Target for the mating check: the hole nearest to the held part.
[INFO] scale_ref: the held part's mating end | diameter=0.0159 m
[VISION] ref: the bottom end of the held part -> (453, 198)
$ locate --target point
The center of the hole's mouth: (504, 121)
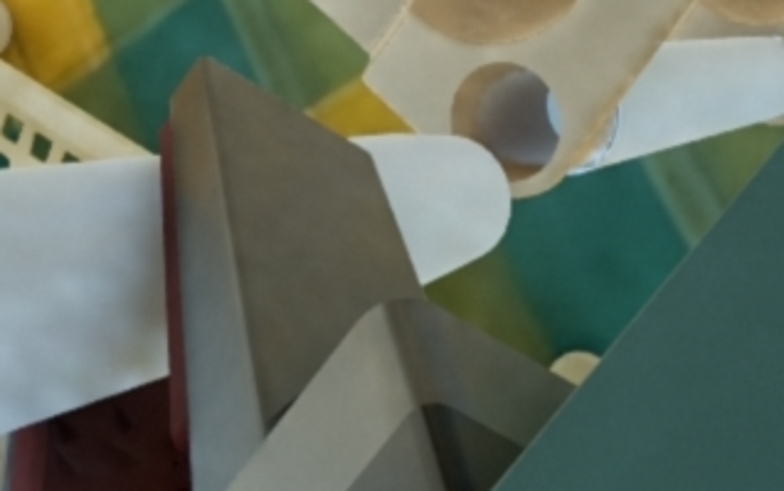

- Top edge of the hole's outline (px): (491, 61)
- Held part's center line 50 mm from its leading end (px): (255, 240)
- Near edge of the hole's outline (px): (559, 110)
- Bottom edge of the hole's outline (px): (518, 182)
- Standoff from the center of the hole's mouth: 21 mm
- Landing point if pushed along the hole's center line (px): (523, 181)
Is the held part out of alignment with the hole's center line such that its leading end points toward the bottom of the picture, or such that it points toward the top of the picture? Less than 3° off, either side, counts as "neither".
neither
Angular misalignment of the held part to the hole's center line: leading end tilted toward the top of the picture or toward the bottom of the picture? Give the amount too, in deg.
Down, 1°
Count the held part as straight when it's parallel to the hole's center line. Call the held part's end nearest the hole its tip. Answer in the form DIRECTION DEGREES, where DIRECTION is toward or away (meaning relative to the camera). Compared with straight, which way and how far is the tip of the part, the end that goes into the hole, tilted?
away 5
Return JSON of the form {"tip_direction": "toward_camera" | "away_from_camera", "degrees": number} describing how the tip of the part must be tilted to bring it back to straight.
{"tip_direction": "toward_camera", "degrees": 5}
